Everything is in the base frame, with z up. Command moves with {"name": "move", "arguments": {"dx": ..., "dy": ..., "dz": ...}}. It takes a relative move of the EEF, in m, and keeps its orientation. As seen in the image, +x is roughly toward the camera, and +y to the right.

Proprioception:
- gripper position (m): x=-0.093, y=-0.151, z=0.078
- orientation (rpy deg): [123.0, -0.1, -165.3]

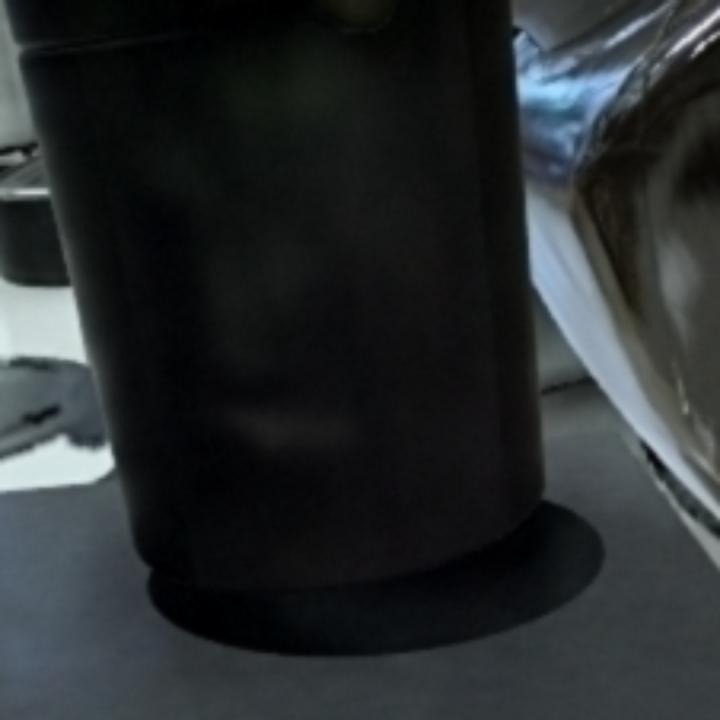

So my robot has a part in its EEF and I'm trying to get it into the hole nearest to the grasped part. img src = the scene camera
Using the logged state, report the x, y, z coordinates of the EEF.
x=-0.093, y=-0.151, z=0.078

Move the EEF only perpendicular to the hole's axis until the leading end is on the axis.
{"name": "move", "arguments": {"dx": 0.005, "dy": 0.003, "dz": 0.000}}
